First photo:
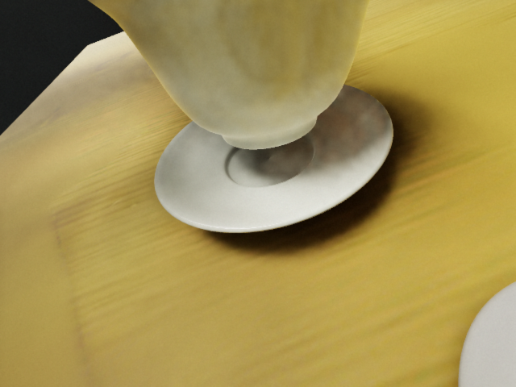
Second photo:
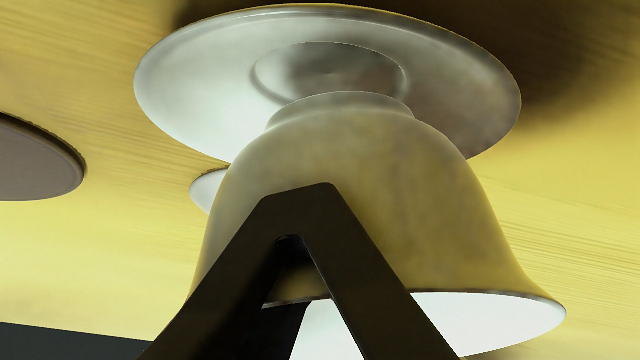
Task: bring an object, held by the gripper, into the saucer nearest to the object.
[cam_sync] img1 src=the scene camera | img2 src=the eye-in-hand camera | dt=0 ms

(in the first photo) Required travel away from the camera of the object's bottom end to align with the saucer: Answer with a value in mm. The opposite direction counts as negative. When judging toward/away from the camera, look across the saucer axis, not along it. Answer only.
-1.4
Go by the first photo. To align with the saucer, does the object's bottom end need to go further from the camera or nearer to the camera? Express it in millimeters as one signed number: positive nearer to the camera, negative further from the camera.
1.4
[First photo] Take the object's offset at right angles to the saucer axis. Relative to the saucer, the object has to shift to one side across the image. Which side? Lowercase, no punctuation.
left
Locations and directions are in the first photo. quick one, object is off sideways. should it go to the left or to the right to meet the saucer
to the left
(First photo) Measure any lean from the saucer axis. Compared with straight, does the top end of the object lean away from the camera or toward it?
away
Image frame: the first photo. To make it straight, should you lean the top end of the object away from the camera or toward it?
toward
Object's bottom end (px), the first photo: (268, 126)
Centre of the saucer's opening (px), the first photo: (263, 136)
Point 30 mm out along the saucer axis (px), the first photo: (240, 57)
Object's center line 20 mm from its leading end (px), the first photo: (259, 72)
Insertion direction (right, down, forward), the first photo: [0.26, 0.69, 0.67]
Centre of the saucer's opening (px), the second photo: (326, 114)
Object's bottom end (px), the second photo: (338, 126)
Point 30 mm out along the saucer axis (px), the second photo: (318, 233)
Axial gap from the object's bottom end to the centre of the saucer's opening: 2.6 mm
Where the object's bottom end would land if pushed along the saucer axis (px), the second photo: (339, 116)
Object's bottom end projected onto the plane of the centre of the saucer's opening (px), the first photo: (270, 132)
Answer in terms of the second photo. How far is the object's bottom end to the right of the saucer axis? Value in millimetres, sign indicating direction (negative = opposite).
3.2
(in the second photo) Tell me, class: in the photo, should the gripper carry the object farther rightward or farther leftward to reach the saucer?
It should carry it farther leftward.
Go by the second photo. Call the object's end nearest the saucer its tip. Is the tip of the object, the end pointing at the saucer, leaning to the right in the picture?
No
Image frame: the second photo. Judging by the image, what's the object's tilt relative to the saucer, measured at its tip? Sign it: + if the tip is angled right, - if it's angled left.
-8°
